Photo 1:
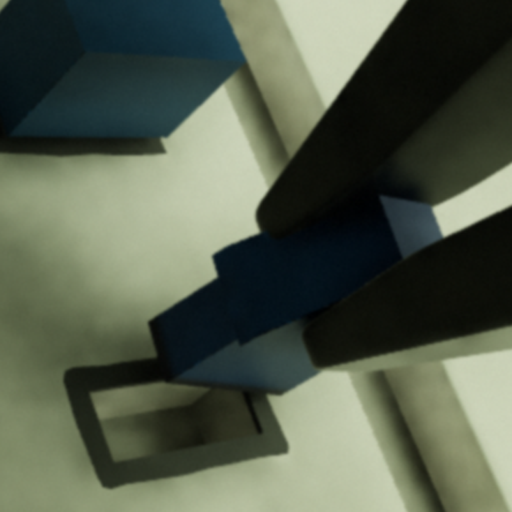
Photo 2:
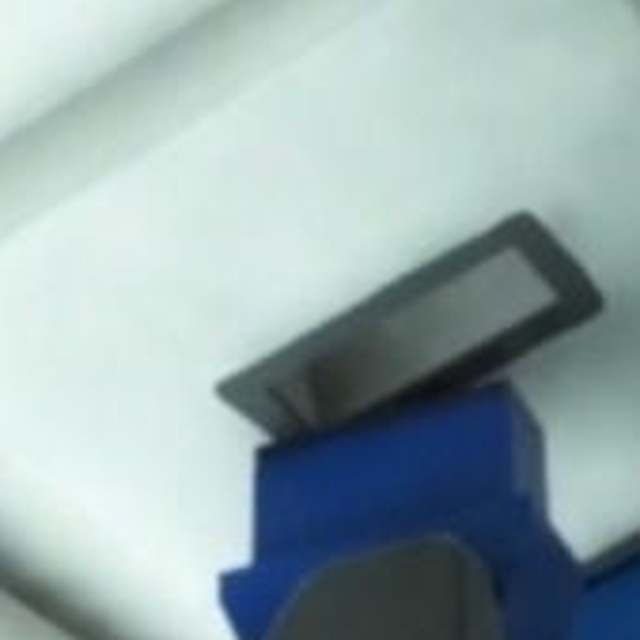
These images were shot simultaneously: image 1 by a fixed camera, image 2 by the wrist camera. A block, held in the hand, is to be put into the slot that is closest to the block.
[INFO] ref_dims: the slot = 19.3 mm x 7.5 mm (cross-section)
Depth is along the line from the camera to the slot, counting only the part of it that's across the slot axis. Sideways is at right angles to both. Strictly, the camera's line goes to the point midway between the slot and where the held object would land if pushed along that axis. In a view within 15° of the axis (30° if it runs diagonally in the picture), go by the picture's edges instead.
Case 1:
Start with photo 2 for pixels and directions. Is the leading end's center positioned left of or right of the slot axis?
left

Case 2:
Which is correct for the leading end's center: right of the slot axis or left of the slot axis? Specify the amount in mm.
2.7 mm left

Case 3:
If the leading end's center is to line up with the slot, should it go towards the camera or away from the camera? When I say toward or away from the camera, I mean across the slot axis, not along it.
towards

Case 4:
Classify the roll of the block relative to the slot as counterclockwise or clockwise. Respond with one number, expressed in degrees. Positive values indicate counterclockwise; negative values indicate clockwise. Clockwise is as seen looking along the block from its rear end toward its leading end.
-6

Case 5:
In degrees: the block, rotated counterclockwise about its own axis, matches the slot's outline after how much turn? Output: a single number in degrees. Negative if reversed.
6

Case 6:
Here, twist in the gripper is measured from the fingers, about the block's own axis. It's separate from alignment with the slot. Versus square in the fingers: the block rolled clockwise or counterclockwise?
clockwise

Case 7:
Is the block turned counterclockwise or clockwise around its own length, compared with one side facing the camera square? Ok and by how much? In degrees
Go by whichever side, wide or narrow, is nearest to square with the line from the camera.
24° counterclockwise

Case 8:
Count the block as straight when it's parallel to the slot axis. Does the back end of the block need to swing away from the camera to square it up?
No

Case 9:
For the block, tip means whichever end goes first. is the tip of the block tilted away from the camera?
no
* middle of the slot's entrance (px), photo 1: (179, 412)
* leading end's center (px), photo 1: (217, 360)
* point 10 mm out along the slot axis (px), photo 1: (239, 366)
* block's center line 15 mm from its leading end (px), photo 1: (331, 290)
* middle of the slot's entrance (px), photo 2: (414, 346)
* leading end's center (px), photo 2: (398, 439)
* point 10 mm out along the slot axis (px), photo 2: (448, 460)
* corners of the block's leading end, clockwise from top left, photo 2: (254, 447), (507, 377), (544, 430), (298, 496)
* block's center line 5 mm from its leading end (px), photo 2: (399, 501)
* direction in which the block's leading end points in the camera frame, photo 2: [-0.03, -0.81, 0.58]
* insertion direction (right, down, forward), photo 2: [-0.22, -0.74, 0.63]
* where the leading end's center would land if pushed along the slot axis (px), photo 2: (388, 403)
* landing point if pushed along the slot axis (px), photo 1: (198, 374)

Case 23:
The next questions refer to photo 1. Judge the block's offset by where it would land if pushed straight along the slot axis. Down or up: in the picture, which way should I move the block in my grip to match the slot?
down
